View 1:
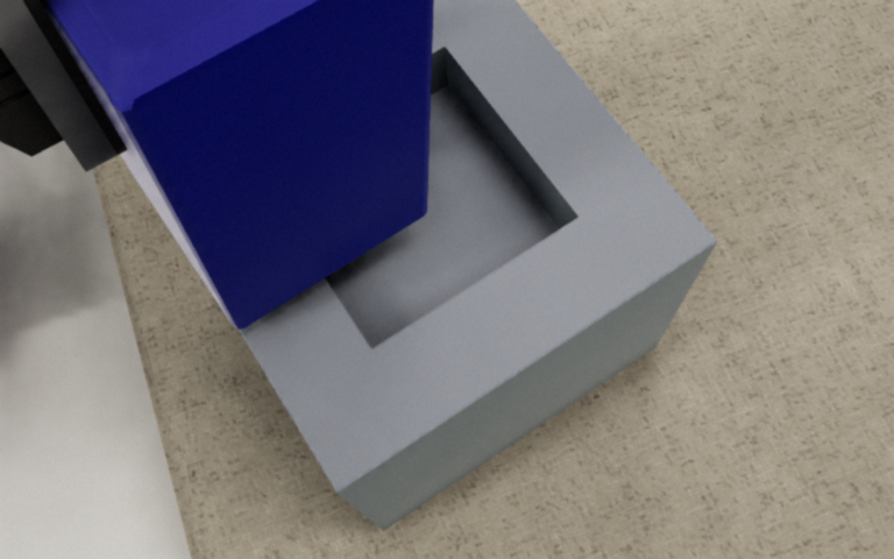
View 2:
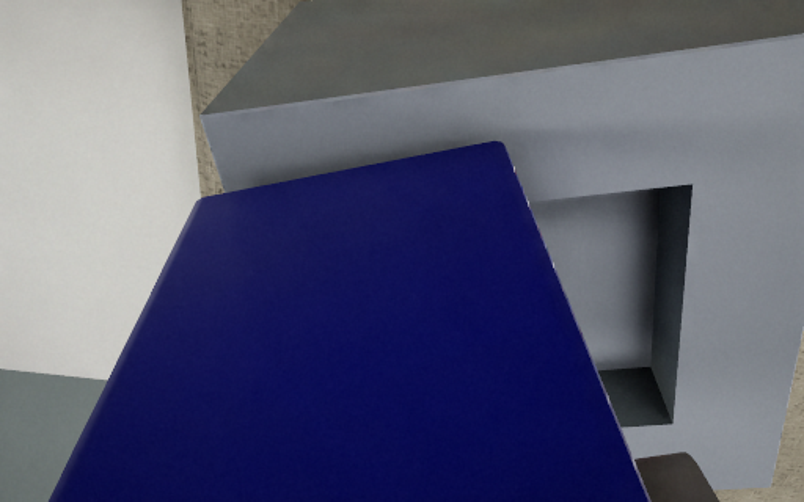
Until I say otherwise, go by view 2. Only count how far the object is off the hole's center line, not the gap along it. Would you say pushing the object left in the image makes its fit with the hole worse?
Yes
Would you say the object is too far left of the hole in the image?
Yes
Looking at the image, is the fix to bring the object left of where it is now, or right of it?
The fix is to bring it right.
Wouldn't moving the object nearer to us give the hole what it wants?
No
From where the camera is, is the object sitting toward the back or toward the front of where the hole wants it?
front
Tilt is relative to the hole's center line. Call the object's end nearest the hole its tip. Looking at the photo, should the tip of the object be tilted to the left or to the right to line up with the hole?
To the right.
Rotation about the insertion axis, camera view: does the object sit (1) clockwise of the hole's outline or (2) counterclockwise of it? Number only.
2
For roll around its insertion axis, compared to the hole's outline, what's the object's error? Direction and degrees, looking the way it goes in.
Counterclockwise 2°
